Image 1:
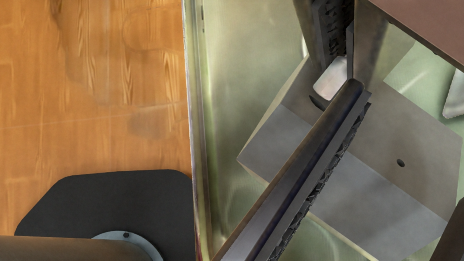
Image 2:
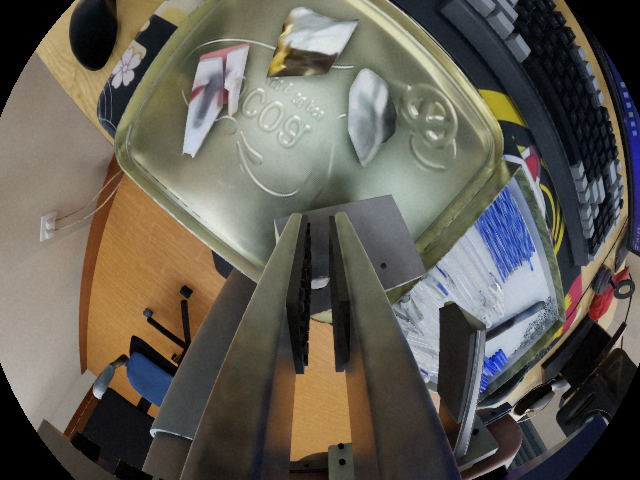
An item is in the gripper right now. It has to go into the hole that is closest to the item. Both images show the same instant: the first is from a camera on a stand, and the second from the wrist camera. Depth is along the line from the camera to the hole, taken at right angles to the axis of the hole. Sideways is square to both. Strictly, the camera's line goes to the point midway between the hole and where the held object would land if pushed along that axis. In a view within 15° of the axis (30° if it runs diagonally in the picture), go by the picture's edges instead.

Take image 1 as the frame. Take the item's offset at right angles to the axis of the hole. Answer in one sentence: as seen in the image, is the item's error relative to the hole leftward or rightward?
Its error is leftward.
